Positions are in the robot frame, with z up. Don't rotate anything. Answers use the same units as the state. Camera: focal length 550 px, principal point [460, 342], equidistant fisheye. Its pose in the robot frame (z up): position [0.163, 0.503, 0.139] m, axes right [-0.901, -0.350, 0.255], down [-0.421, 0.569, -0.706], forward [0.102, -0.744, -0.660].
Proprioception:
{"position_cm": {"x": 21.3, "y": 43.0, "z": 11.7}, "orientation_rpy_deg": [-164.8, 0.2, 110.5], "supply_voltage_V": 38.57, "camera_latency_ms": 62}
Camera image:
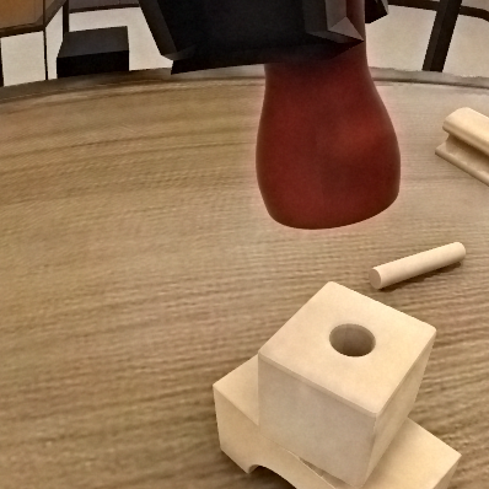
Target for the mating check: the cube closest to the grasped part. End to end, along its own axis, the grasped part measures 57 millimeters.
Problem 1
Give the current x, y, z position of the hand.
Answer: {"x": 21.3, "y": 43.0, "z": 11.7}
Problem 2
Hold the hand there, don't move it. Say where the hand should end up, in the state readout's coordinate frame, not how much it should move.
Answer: {"x": 21.3, "y": 43.0, "z": 11.7}
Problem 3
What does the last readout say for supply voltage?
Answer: 38.57 V
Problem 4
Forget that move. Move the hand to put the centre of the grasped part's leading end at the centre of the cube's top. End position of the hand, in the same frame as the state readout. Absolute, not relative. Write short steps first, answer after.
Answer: Now at {"x": 21.3, "y": 43.0, "z": 11.7}
Move by {"x": -0.8, "y": -0.2, "z": -3.2}
x: 21.3 - 0.8 = 20.5
y: 43.0 - 0.2 = 42.8
z: 11.7 - 3.2 = 8.5
Answer: {"x": 20.5, "y": 42.8, "z": 8.5}
